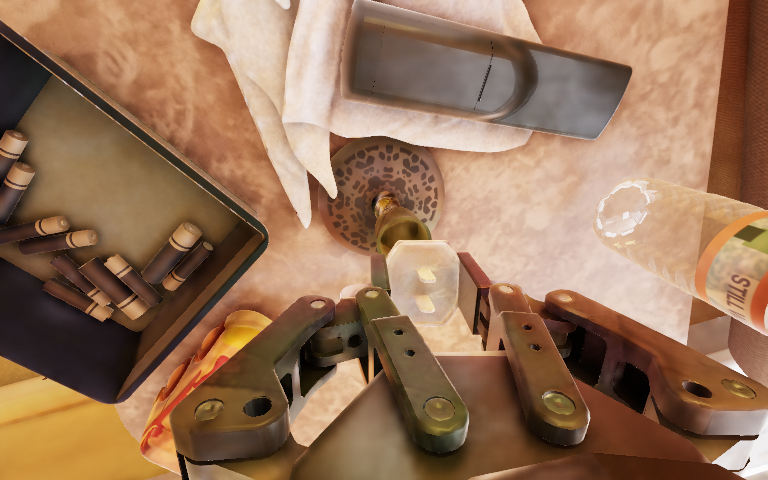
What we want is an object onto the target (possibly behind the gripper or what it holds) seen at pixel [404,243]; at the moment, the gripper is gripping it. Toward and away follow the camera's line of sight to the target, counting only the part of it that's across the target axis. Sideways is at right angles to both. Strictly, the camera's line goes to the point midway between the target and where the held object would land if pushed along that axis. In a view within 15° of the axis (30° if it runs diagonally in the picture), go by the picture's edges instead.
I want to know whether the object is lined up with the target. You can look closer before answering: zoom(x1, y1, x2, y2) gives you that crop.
zoom(310, 190, 500, 380)
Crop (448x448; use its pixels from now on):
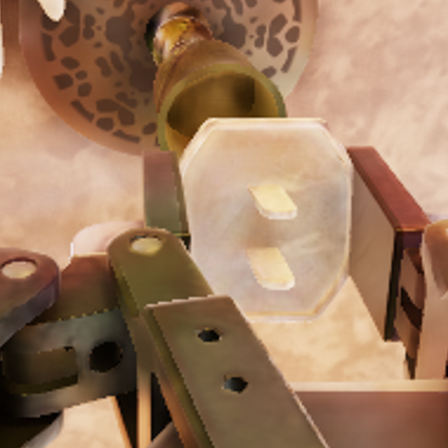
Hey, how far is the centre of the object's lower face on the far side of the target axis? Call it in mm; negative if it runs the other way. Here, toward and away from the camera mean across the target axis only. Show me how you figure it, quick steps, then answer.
Leading end at (261, 218), target at (222, 126)
Gap along the axis ≈ 31.1 mm
Pushed straight on, it lands at (229, 152)
Its miss has a component of 26.4 px further from the camera
Scale that way ≈ 4.01 px/mm
Offset = 26.4 / 4.01 = 6.6 mm
Answer: 6.6
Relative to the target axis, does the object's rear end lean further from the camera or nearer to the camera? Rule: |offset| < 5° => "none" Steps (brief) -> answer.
If it were straight, the object would be seen about 32° from end-on
It's seen about 19° from end-on
Its rear end leans 32 - 19 = 13° nearer to the camera, so its leading end points further from the camera
Answer: Nearer
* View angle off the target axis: 25°
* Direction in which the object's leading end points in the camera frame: [-0.07, -0.17, 0.98]
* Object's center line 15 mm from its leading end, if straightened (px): (281, 259)
